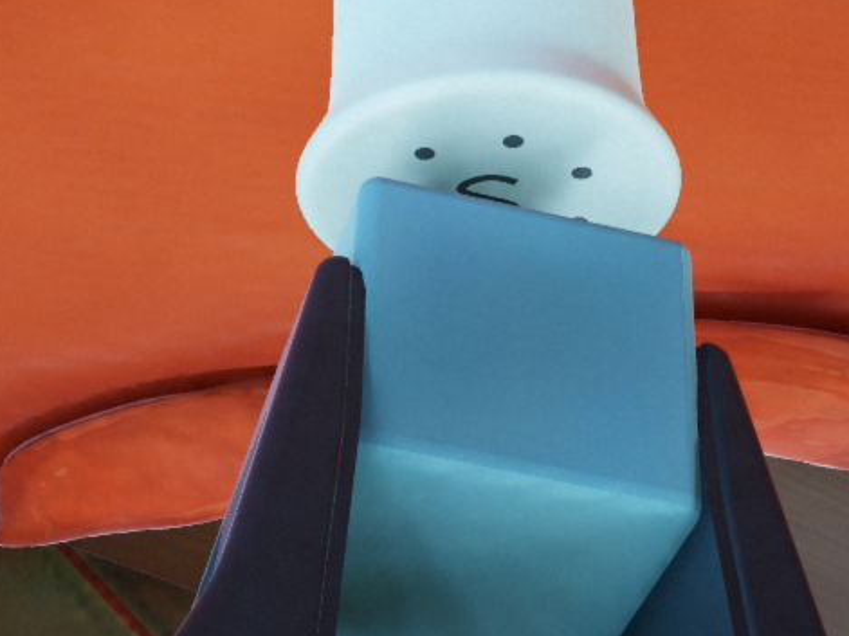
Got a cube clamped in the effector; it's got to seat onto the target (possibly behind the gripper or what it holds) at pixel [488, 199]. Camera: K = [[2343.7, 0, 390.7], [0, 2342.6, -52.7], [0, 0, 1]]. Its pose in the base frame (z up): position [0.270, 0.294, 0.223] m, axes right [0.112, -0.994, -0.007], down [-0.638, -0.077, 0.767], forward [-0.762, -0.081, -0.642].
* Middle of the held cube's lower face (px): [484, 301]
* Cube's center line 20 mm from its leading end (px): [477, 539]
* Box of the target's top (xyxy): [297, 84, 681, 300]
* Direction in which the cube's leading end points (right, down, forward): [0.05, -0.68, 0.73]
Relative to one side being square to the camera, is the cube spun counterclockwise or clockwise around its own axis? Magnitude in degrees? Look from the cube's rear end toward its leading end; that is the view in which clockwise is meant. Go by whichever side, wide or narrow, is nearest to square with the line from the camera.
Clockwise, 15.1°
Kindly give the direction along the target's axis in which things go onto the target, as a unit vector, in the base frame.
[0.00, 0.00, -1.00]
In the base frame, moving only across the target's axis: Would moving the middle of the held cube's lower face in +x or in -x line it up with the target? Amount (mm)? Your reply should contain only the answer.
-x, 2.0 mm
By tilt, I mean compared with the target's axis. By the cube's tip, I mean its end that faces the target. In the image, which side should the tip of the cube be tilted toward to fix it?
Left
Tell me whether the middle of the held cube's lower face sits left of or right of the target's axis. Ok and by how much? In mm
Left, 0.4 mm
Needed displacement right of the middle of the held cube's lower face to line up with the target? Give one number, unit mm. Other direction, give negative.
0.4
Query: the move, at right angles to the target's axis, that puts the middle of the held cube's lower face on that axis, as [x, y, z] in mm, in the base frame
[-2.0, -0.8, 0.0]
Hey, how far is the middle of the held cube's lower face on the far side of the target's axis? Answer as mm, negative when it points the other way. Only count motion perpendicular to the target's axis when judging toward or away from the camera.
-2.1
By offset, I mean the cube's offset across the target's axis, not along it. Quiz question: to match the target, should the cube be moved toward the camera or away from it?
Away from it
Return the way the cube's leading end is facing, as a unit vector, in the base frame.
[-0.12, -0.06, -0.99]
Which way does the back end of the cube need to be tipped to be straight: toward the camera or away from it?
The back end needs to be tipped away from the camera.
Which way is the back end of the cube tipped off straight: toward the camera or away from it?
The back end is tipped toward the camera.
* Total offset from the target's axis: 2.1 mm
